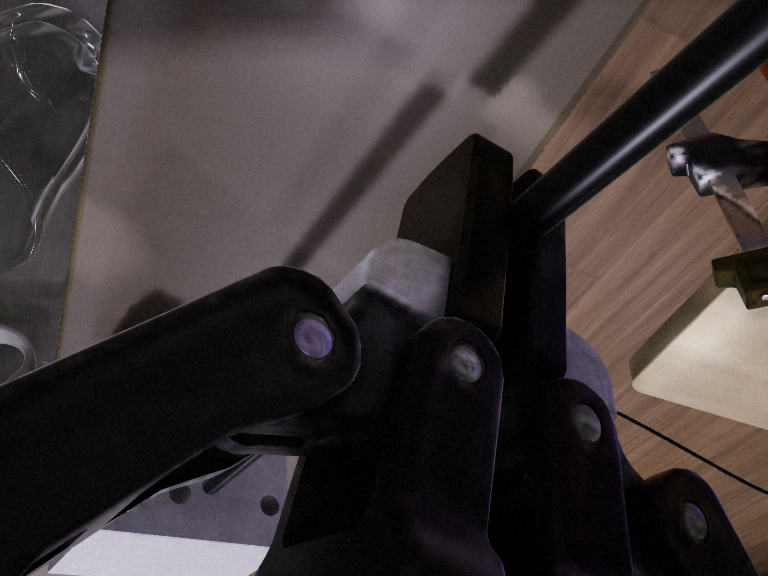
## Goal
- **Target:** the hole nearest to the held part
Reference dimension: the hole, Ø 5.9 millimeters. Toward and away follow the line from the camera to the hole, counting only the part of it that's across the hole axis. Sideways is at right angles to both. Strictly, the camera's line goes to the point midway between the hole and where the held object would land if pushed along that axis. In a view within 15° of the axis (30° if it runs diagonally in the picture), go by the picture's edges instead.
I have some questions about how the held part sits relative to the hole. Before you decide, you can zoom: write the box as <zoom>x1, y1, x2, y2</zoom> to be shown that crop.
<zoom>160, 420, 270, 530</zoom>
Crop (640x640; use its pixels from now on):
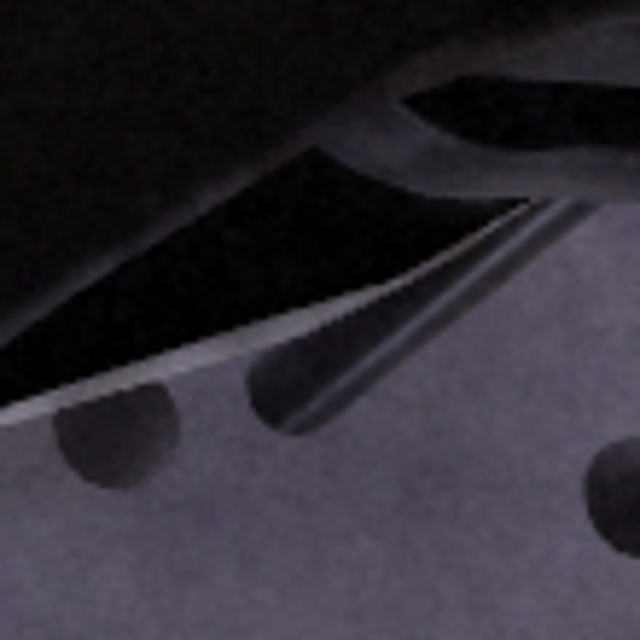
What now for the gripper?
Tilt the held part's tail end 4.3° further from the camera, pivoting on its leading end. Move the held part 3.9 mm toward the top of the picture and 4.5 mm nearer to the camera. Then slide it straight in.
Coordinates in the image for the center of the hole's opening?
(117, 425)
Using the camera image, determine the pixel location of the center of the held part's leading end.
(287, 392)
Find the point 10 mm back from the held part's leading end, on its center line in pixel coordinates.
(376, 317)
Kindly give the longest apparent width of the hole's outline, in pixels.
132
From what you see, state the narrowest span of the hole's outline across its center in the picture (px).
123
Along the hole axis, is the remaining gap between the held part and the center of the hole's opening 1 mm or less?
no
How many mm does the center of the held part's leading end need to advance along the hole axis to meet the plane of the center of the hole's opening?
4.6 mm
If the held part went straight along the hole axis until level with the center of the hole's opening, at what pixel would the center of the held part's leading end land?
(243, 429)
